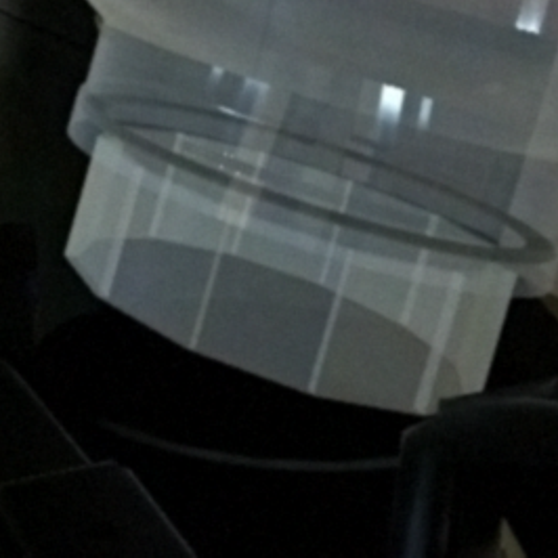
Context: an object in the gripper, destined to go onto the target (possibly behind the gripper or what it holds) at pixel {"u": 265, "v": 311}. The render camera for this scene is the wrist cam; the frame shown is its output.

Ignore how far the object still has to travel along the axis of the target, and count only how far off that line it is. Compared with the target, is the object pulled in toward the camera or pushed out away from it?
Pushed out
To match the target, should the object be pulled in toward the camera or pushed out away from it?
Pulled in
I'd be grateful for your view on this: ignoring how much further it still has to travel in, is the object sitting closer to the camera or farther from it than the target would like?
farther
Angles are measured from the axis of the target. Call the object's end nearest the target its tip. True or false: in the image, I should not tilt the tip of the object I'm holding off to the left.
True
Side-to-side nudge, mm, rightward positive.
-1.0 mm
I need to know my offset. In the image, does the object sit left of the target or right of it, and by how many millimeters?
Right of it, 1.0 mm
